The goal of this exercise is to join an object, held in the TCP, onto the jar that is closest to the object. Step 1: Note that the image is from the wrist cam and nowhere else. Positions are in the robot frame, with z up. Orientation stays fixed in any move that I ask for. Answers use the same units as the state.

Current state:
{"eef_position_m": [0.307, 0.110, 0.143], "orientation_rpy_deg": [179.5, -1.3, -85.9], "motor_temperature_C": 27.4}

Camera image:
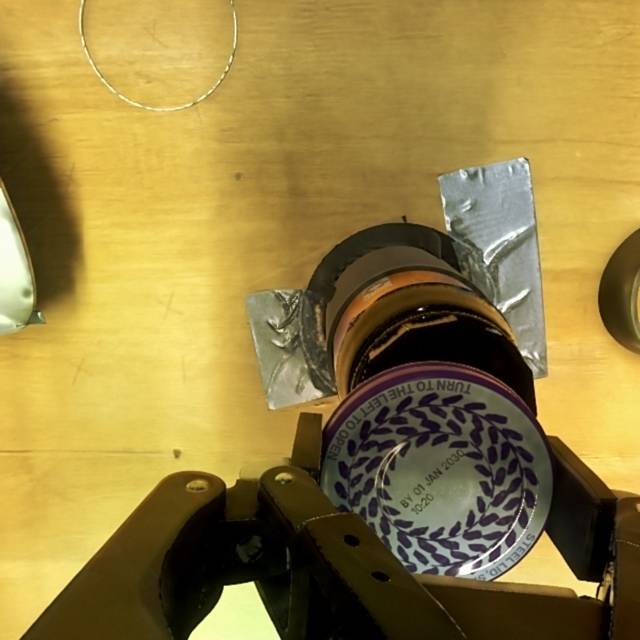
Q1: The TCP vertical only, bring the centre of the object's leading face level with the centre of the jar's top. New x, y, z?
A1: [0.307, 0.110, 0.118]

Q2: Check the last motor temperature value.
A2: 27.4 C
